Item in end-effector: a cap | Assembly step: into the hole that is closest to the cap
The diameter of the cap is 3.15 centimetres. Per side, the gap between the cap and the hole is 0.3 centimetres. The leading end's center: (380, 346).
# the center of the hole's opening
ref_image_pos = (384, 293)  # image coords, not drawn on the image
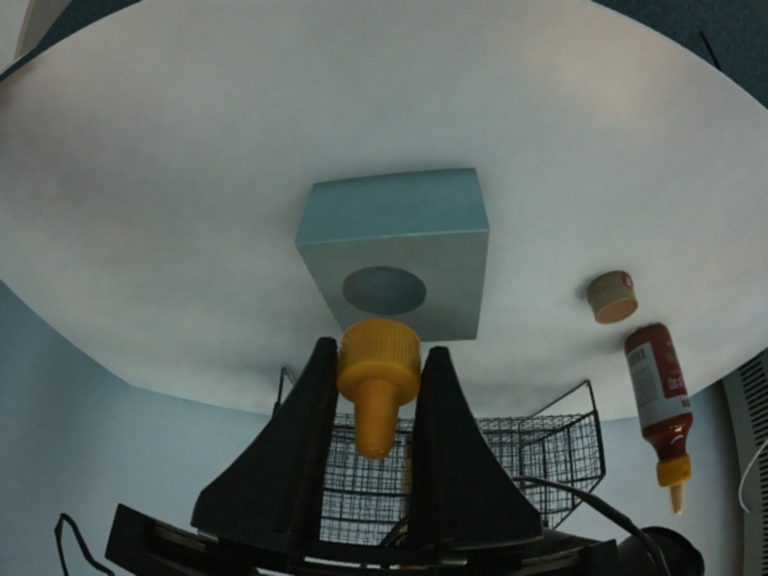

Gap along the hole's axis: 27.7 mm

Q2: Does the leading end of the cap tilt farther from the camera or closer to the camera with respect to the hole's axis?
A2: Farther

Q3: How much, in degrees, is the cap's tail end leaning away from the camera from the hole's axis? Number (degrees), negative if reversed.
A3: -16
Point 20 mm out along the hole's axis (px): (381, 333)

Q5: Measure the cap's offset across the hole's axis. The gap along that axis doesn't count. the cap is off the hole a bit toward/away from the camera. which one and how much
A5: toward, 3.5 mm
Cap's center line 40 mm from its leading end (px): (374, 440)
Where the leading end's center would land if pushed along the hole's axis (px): (384, 288)
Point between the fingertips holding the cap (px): (380, 359)
